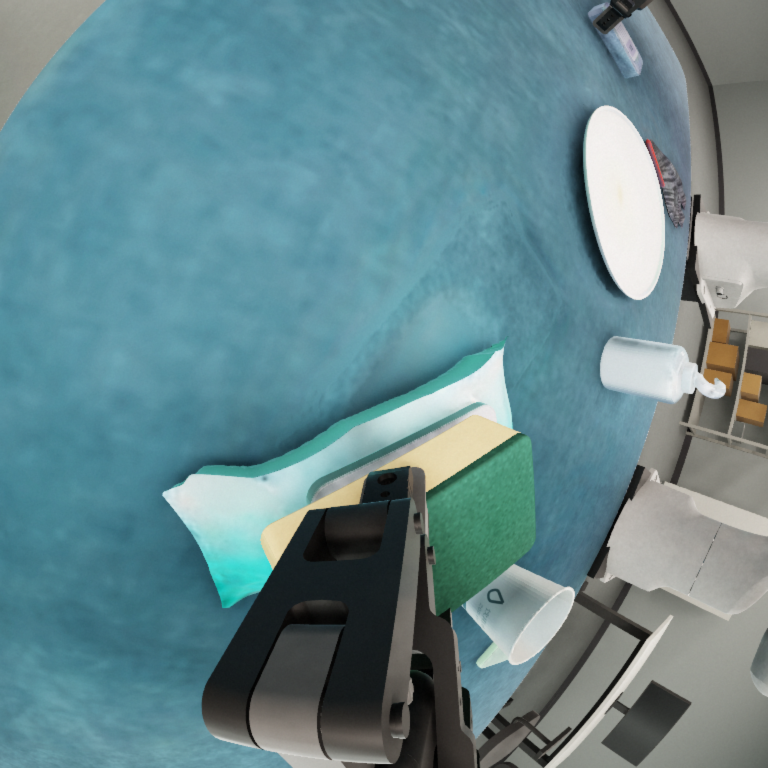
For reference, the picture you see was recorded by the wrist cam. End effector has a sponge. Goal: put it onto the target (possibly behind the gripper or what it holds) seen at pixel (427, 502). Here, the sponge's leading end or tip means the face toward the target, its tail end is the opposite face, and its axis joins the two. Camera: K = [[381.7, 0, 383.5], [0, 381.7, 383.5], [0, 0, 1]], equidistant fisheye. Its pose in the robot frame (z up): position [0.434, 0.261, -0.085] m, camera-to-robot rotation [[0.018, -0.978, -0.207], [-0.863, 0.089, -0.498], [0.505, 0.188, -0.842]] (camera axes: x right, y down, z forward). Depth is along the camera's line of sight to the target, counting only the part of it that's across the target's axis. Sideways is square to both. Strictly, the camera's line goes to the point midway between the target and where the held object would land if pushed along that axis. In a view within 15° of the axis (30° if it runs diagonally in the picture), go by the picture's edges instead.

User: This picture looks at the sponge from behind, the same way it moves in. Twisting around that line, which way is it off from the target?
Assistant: Counterclockwise.

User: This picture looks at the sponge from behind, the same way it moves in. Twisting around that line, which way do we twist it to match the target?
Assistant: Clockwise.

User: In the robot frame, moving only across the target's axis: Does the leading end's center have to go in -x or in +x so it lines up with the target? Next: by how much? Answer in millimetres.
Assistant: 0 mm

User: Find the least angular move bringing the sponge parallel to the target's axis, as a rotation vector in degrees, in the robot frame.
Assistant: [0, 0, 0]

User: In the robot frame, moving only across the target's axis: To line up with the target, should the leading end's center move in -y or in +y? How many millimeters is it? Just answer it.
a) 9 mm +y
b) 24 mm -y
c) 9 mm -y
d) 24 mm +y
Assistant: b

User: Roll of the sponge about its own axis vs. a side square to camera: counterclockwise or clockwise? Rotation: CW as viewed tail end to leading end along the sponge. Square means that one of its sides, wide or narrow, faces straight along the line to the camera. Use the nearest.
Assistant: clockwise

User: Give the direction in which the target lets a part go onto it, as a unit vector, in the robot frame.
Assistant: [0.00, 0.00, -1.00]

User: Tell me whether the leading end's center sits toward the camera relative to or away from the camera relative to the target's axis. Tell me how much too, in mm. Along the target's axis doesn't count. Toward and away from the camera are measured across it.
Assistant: 16 mm toward

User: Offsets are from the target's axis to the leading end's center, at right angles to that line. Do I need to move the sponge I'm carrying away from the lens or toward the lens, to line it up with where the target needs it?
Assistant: I need to move it away from the lens.

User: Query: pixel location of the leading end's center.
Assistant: (396, 527)

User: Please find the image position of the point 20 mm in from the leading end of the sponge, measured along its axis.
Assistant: (424, 551)

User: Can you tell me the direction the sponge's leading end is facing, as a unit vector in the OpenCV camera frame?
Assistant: [-0.50, -0.19, 0.84]

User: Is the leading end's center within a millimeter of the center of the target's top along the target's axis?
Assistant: no

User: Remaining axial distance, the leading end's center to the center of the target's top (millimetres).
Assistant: 11 mm

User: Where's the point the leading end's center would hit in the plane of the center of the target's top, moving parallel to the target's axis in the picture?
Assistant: (383, 515)
